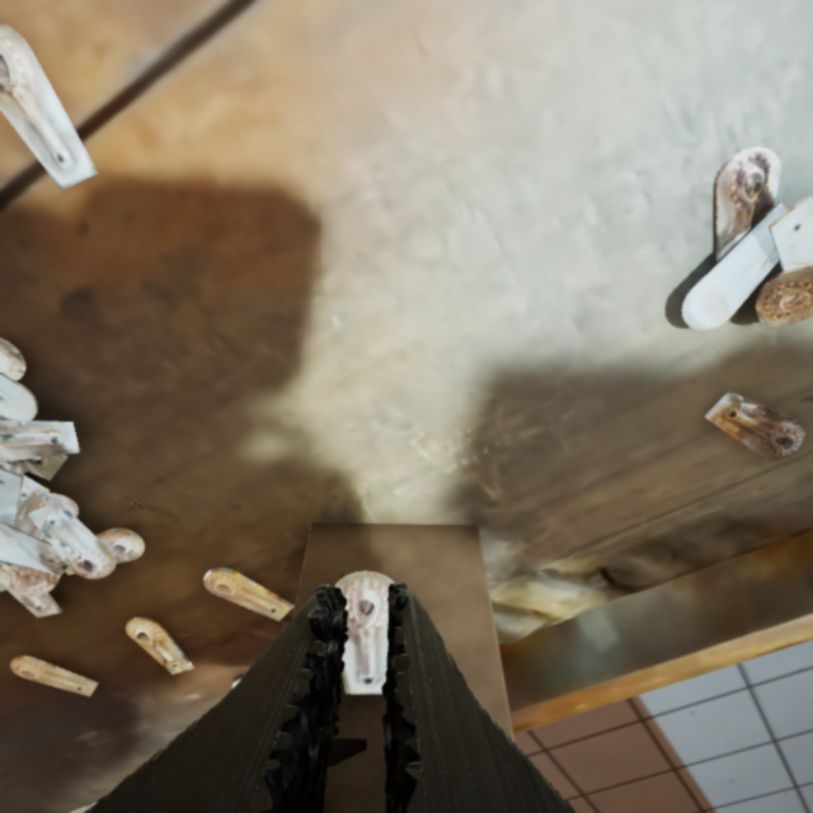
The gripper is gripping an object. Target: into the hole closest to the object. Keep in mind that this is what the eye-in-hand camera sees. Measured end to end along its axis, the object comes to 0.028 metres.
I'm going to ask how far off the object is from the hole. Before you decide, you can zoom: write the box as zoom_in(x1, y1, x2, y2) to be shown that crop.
zoom_in(160, 473, 500, 813)
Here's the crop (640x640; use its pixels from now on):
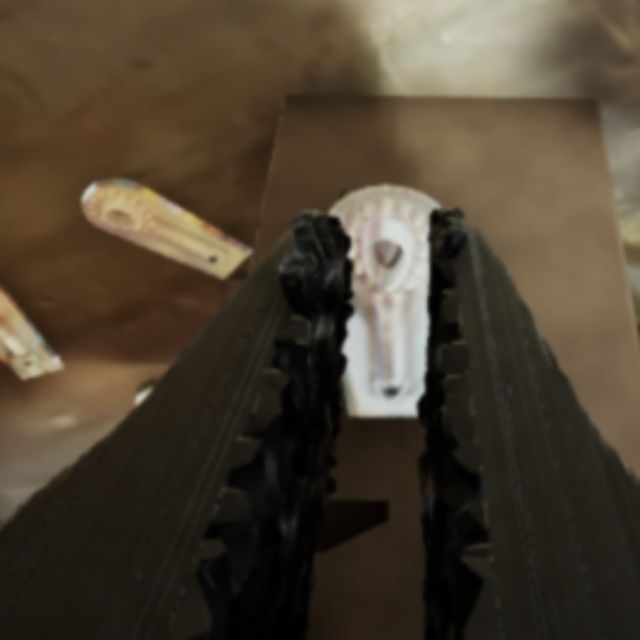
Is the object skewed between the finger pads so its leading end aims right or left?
Right
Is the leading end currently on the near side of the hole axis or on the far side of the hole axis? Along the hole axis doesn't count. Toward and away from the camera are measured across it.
Far side
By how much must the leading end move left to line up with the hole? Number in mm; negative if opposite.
8
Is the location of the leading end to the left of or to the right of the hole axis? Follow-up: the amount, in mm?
Right, 8 mm
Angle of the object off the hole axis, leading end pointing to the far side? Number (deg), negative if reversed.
-6.0
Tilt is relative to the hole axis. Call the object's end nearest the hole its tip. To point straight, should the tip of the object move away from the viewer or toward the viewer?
away
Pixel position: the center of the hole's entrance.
x=314, y=525
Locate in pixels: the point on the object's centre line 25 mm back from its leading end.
x=387, y=216
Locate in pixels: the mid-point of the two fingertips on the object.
x=387, y=272
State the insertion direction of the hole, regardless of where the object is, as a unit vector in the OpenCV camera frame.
[-0.02, 0.86, 0.51]
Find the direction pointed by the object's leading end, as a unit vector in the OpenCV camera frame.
[-0.01, 0.91, 0.42]
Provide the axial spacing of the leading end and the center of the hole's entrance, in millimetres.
10 mm
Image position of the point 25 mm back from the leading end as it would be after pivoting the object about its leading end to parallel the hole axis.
x=389, y=238
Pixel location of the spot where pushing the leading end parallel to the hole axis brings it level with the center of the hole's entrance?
x=392, y=473
